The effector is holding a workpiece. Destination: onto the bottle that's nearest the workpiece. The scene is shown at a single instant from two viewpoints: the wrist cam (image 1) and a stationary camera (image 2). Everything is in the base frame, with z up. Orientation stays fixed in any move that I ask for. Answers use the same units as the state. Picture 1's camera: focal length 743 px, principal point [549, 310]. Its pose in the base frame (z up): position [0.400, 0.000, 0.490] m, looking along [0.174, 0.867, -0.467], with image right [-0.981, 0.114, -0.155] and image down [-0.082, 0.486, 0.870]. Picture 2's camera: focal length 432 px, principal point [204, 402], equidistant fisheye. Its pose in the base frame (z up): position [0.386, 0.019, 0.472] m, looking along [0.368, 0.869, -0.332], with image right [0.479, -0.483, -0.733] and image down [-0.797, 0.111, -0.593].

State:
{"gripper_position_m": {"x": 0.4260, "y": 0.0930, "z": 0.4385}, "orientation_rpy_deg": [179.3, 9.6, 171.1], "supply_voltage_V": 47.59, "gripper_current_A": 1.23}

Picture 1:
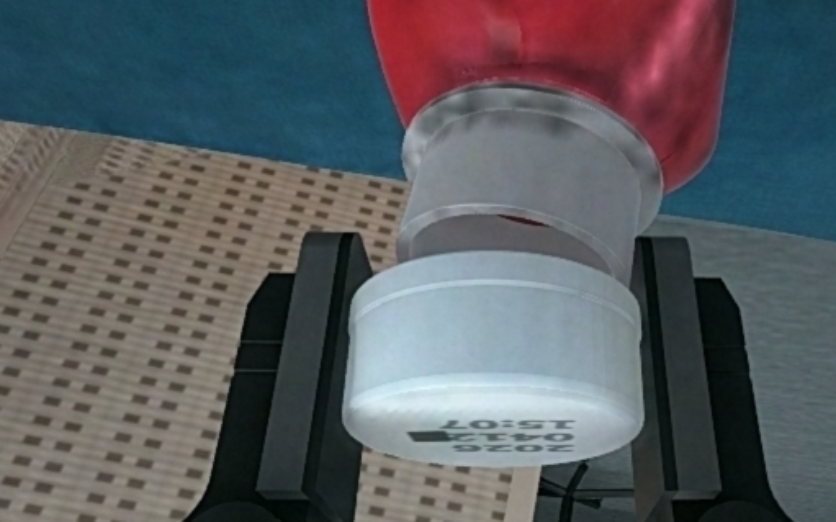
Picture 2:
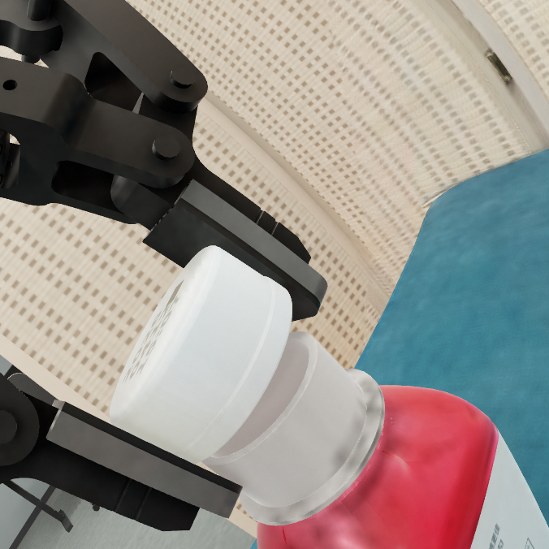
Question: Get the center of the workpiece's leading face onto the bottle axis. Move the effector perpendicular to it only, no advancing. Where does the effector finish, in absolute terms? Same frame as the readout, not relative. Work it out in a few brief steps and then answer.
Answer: Now at {"x": 0.4260, "y": 0.0930, "z": 0.4385}
Move by {"x": -0.0012, "y": -0.0015, "z": 0.0000}
x: 0.4260 - 0.0012 = 0.4248
y: 0.0930 - 0.0015 = 0.0915
z: 0.4385 + 0.0000 = 0.4385
Final answer: {"x": 0.4248, "y": 0.0915, "z": 0.4385}

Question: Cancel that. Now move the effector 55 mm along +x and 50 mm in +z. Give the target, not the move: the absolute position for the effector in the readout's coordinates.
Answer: {"x": 0.4810, "y": 0.0930, "z": 0.4885}

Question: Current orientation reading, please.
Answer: [179.3, 9.6, 171.1]
